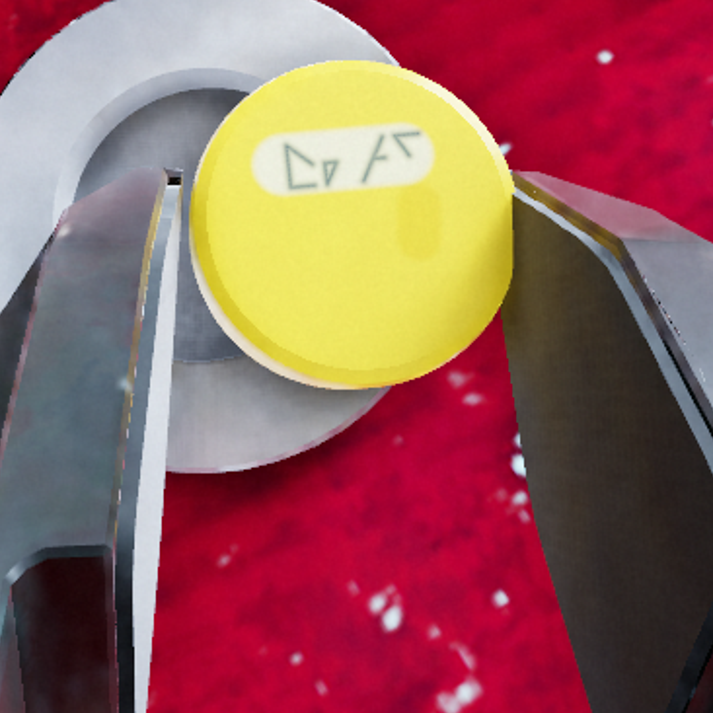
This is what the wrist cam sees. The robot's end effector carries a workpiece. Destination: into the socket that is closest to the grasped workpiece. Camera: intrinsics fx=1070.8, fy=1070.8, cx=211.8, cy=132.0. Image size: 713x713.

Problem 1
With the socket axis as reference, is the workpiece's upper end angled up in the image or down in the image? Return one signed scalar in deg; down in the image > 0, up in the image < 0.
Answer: 3

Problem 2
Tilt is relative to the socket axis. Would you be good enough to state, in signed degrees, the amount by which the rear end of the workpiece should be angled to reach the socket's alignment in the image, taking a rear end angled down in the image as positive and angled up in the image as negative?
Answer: -3°

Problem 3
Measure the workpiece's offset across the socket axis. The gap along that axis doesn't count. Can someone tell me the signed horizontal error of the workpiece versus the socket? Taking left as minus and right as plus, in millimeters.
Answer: +15.1 mm

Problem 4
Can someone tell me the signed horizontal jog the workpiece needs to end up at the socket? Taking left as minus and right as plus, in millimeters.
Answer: -15.1 mm

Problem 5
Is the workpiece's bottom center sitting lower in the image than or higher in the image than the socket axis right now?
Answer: Lower

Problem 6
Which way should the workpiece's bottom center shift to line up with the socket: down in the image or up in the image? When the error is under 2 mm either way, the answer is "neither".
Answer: Up

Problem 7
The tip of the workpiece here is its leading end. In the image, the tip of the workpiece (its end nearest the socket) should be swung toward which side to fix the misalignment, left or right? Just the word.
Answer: right

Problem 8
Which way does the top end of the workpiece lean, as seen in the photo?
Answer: Right
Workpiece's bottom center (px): [341, 232]
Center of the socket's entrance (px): [199, 209]
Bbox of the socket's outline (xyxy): [54, 67, 349, 361]
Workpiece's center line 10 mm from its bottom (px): [354, 218]
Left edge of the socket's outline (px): [53, 213]
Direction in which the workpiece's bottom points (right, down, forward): [0.00, 0.22, 0.97]
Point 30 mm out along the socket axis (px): [149, 135]

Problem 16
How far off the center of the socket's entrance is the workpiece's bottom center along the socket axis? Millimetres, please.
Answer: Unclear when looking along the axis: roughly 0 to 7 mm. A look from the side would settle it.
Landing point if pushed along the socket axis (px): [341, 237]
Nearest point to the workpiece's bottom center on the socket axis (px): [195, 203]
